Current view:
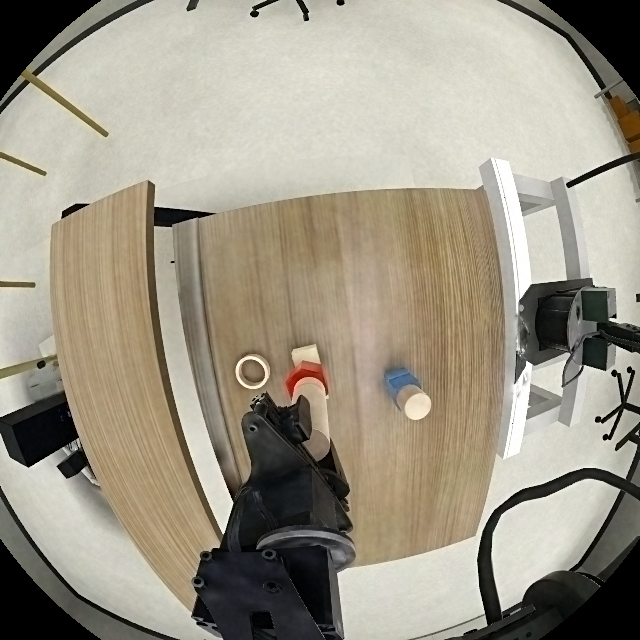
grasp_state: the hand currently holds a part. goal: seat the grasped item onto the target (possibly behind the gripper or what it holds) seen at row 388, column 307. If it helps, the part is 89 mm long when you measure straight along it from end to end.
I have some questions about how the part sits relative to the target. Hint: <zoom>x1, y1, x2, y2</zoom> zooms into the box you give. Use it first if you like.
<zoom>220, 340, 360, 480</zoom>
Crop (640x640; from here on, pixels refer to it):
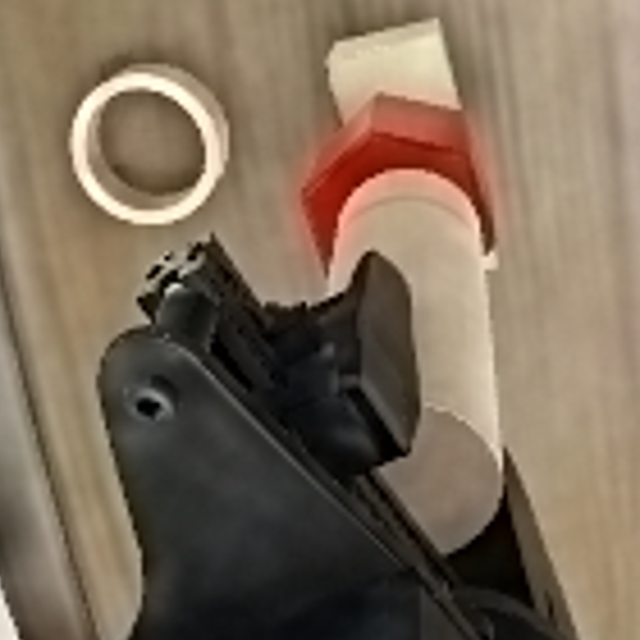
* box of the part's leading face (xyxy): [338, 167, 480, 297]
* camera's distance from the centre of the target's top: 26.1 cm
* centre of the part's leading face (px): (409, 234)

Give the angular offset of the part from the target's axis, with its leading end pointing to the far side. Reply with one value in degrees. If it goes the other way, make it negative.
-4
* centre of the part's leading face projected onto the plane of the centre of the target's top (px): (410, 222)
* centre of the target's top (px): (398, 223)
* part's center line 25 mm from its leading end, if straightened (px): (407, 278)
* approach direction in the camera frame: [-0.02, -0.07, 1.00]

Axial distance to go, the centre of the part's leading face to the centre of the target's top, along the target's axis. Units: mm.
Unclear at this size: probably 0 to 17 mm. A closer look would help.
